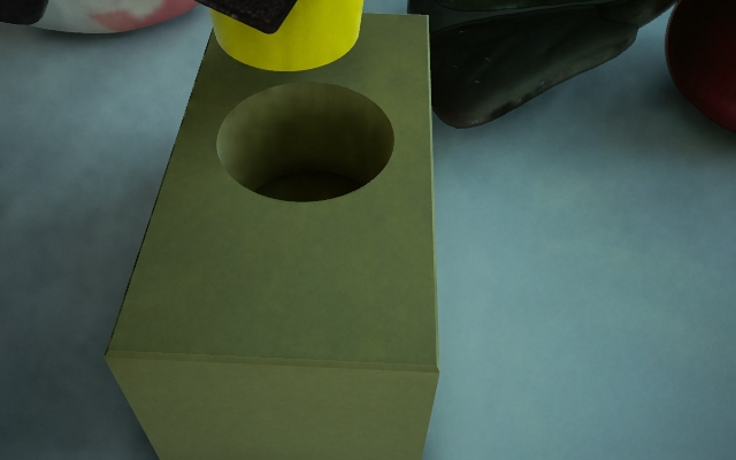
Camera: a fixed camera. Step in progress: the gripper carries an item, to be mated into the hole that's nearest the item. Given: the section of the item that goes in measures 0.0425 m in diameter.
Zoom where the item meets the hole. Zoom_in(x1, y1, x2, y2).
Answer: zoom_in(150, 0, 470, 320)
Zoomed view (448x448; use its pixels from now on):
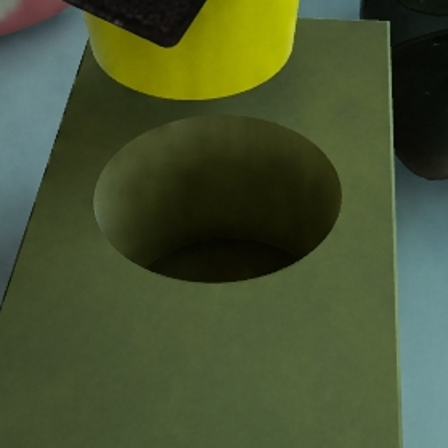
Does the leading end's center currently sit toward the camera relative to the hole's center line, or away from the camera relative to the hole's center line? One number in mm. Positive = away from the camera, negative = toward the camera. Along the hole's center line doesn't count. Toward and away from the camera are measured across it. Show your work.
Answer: Leading end at [193, 39], hole at [218, 192]
Gap along the axis ≈ 13.2 mm
Pushed straight in, it lands at [197, 99]
Its miss has a component of 93.6 px away from the camera
Scale that way ≈ 3.48 px/mm
Offset = 93.6 / 3.48 = 26.9 mm
Answer: 26.9
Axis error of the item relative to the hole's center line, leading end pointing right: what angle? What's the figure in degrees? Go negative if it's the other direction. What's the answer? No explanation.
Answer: -1
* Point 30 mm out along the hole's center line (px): [209, 43]
